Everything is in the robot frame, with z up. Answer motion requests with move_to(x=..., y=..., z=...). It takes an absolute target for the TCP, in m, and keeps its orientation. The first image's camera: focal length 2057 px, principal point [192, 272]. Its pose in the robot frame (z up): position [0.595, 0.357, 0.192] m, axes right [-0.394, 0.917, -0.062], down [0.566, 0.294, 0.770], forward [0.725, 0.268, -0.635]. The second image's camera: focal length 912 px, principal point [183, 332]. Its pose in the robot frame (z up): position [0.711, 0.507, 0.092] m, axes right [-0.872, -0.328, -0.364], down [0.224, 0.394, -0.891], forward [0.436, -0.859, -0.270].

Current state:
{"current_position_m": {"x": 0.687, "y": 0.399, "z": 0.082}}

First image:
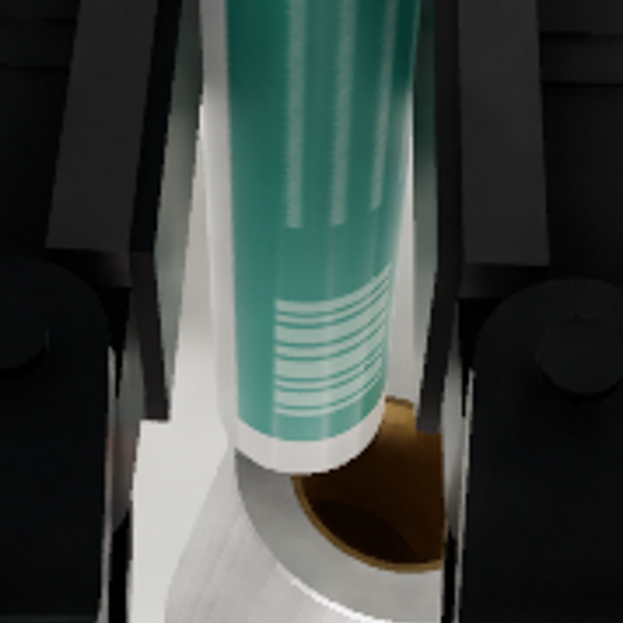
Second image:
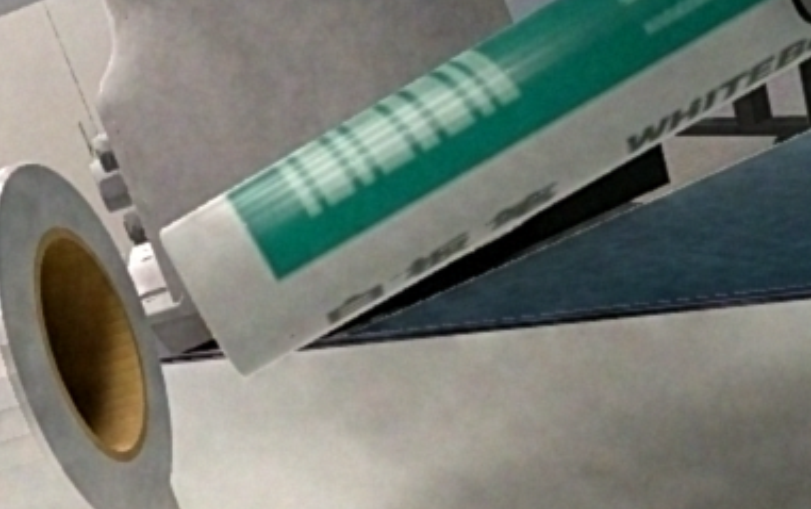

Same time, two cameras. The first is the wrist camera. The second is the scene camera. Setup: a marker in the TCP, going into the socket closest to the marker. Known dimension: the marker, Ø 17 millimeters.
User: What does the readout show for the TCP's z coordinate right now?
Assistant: 0.082 m

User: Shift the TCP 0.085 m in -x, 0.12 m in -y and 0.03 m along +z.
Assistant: move_to(x=0.602, y=0.279, z=0.112)

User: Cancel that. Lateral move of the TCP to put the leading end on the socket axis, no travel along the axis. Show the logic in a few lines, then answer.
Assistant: Now at {"x": 0.687, "y": 0.399, "z": 0.082}
Move by {"x": -0.002, "y": 0.012, "z": 0.003}
x: 0.687 - 0.002 = 0.685
y: 0.399 + 0.012 = 0.411
z: 0.082 + 0.003 = 0.085
So: move_to(x=0.685, y=0.411, z=0.085)
